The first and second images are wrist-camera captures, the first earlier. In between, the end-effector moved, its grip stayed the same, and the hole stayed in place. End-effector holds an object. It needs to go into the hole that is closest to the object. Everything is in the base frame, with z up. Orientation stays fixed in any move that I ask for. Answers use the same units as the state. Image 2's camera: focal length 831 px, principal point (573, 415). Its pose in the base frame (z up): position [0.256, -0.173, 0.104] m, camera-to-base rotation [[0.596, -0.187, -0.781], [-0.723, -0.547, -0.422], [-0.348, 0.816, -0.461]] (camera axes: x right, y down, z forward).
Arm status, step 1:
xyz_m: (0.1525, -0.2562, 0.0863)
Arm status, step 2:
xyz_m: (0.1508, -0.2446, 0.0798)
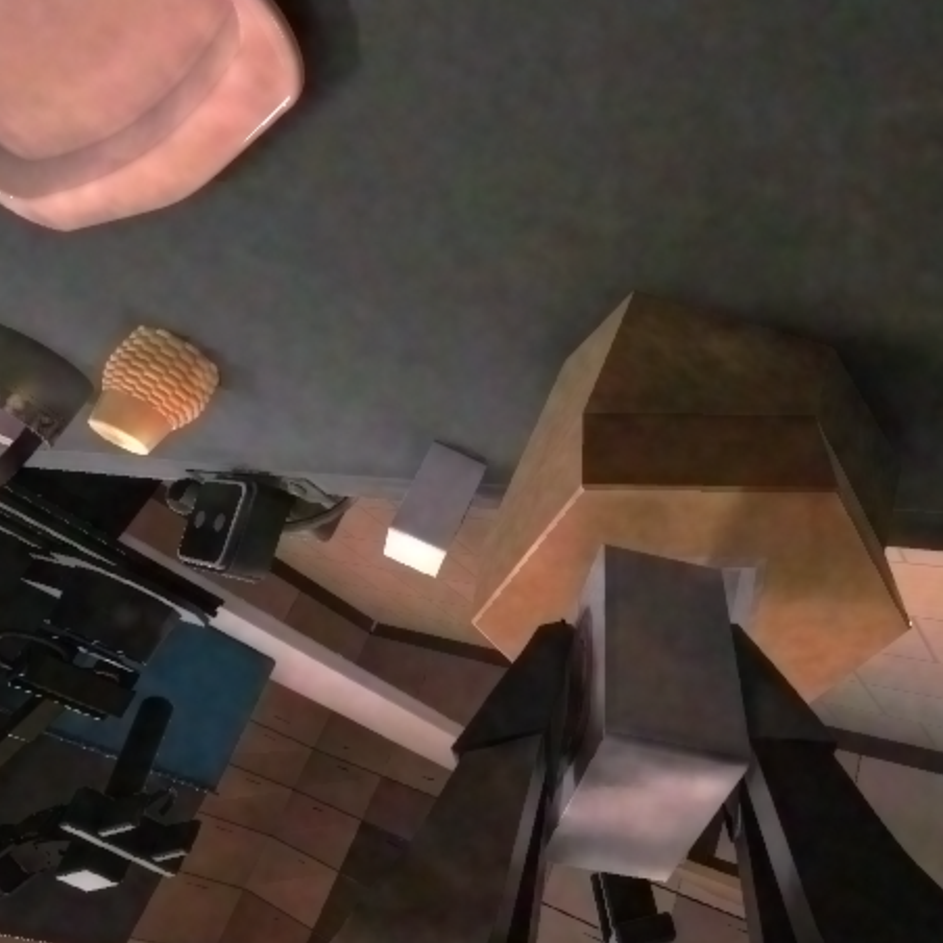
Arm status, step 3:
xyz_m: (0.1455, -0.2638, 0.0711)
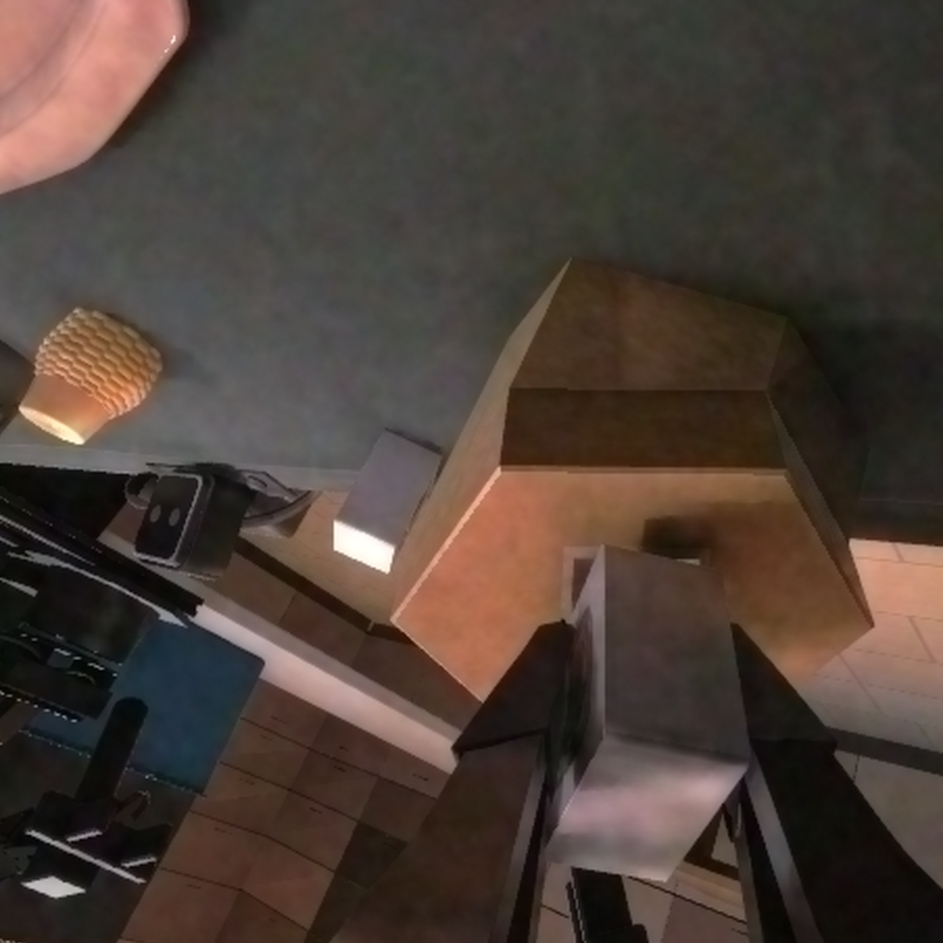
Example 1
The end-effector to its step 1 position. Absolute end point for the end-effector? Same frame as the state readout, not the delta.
(0.1525, -0.2562, 0.0863)
